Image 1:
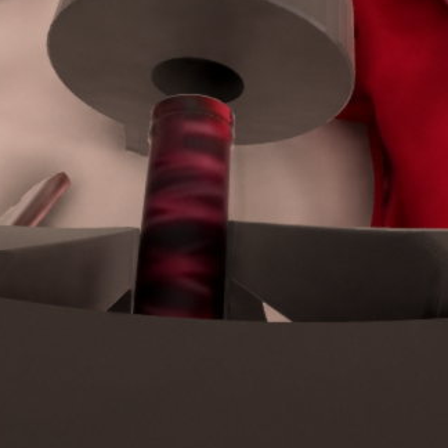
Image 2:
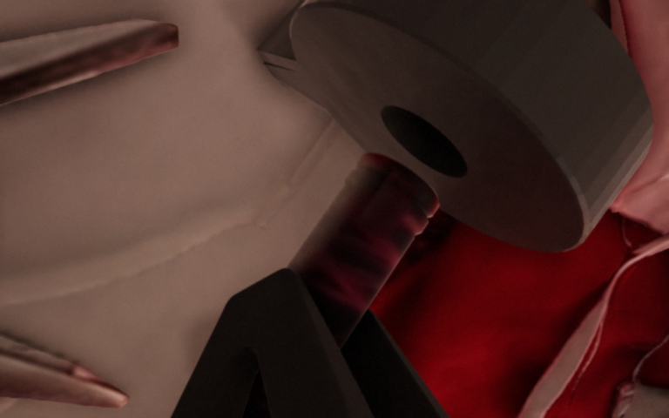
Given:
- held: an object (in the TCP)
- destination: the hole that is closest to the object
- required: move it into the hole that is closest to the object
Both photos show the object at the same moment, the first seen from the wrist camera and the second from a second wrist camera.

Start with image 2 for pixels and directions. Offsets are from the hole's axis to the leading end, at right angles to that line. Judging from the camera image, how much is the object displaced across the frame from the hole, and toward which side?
1.1 mm toward the right
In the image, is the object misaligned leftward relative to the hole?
No
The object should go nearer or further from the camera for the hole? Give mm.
Further, 1.2 mm.
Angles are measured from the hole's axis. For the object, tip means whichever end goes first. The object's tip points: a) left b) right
a
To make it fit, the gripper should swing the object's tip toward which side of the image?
Right
